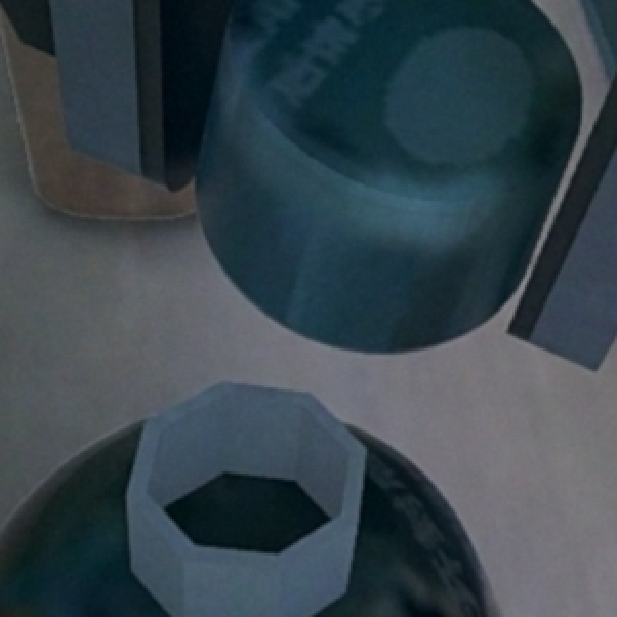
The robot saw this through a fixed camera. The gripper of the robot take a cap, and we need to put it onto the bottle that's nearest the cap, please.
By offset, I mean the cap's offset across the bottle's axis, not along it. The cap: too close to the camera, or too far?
Too far
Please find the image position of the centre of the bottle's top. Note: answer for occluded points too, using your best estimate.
[250, 470]
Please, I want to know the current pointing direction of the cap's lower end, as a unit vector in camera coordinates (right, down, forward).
[-0.33, 0.55, 0.77]
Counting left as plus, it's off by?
-7.0 mm
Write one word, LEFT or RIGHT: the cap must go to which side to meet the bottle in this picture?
LEFT
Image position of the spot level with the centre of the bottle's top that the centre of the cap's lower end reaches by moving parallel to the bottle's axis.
[337, 455]
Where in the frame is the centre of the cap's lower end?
[368, 221]
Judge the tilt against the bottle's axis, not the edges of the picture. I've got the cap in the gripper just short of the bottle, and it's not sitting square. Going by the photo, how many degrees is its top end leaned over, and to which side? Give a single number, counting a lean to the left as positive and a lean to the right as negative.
-5°
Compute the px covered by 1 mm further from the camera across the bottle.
9.8
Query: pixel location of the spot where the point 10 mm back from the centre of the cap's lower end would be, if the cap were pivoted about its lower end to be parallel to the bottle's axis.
[383, 110]
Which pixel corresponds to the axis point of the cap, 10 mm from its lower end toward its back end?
[396, 118]
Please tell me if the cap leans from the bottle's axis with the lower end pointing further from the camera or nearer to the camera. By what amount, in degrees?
further, 4 deg
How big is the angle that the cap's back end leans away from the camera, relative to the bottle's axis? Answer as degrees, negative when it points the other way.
-4
